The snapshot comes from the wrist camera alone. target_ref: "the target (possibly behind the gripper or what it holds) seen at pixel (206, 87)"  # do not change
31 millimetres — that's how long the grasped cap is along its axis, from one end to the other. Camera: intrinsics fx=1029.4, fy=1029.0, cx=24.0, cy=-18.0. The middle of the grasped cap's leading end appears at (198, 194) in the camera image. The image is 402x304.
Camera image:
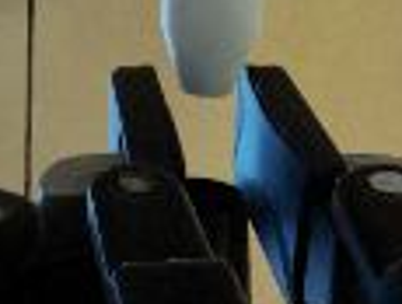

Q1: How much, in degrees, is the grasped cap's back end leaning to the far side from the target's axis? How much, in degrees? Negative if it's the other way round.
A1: -5.3
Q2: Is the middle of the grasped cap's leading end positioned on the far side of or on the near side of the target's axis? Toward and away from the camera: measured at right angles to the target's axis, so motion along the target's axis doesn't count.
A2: far side
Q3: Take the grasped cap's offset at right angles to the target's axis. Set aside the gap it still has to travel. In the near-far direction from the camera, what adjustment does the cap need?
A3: Move it nearer the camera.
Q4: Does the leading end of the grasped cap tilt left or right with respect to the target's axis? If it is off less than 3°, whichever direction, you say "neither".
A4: neither
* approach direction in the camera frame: [0.01, -0.96, -0.28]
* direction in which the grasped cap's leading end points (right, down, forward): [0.02, -0.98, -0.19]
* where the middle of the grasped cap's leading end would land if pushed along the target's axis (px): (206, 81)
